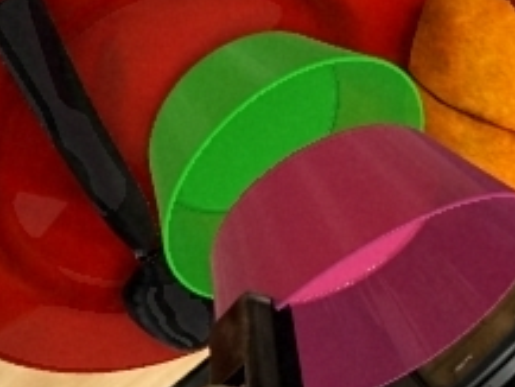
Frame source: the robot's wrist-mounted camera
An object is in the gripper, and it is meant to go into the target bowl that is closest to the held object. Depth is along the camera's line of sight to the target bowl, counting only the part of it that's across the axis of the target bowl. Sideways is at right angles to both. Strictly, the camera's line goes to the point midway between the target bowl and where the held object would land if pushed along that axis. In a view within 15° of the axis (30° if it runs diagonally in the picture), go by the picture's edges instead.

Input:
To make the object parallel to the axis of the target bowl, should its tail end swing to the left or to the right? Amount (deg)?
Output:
9° right

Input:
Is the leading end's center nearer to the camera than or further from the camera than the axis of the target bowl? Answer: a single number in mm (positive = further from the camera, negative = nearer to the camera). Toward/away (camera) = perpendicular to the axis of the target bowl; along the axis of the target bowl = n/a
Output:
1.9

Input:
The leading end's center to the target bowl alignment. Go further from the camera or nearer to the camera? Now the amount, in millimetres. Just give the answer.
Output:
1.9 mm nearer

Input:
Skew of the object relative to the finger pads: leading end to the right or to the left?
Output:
Left
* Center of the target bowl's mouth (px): [308, 194]
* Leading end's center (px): [332, 223]
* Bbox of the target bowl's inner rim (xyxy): [169, 61, 418, 297]
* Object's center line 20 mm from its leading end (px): [356, 263]
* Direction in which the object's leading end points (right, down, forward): [-0.32, -0.58, 0.75]
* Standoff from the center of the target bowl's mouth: 15.8 mm
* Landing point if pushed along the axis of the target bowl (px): [309, 197]
